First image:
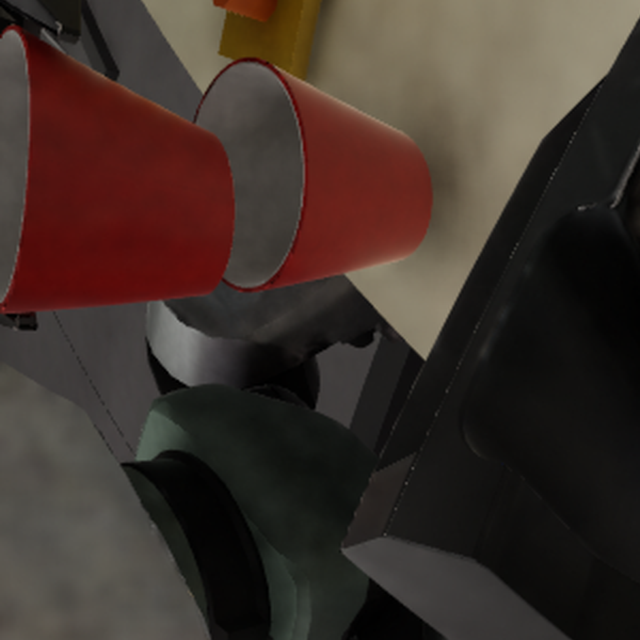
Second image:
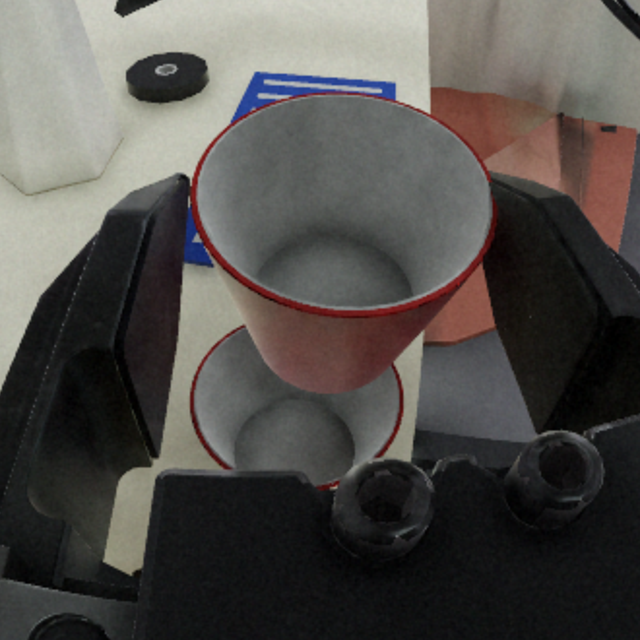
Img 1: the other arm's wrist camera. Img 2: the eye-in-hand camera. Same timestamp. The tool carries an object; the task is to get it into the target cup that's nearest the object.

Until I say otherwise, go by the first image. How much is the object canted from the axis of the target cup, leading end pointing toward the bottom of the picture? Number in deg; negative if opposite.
1.6
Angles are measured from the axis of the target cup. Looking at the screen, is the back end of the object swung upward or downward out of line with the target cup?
upward
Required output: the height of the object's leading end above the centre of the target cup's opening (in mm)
15.7 mm
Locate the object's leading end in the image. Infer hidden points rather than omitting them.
[200, 212]
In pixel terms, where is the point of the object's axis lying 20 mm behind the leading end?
[121, 197]
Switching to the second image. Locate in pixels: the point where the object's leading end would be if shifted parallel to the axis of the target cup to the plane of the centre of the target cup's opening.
[324, 362]
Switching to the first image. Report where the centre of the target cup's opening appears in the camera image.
[241, 173]
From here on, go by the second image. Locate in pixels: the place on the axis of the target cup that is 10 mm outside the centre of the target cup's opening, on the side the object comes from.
[298, 374]
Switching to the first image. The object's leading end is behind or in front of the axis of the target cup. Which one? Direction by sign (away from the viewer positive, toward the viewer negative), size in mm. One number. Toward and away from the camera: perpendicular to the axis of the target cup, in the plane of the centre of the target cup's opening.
-6.9
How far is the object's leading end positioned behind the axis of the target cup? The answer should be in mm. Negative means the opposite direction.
-6.9
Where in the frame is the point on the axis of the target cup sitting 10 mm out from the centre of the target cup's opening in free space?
[207, 167]
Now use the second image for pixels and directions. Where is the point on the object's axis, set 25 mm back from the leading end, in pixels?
[336, 267]
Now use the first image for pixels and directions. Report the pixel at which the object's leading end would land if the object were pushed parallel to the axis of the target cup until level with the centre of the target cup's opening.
[255, 219]
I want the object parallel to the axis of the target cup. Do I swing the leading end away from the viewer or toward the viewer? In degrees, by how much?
Away, 6.1°
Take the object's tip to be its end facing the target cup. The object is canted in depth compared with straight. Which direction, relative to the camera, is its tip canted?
Toward the camera
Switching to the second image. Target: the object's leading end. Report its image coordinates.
[328, 328]
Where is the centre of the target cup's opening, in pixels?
[297, 394]
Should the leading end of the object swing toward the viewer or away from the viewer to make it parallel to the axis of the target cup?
Toward
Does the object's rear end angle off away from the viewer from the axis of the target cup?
No
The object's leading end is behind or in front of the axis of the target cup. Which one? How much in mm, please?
Behind, 10.2 mm
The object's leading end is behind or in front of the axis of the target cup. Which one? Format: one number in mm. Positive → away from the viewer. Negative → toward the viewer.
10.2
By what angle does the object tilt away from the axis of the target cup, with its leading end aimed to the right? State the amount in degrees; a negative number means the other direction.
-0.9
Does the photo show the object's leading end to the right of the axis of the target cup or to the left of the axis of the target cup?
Right
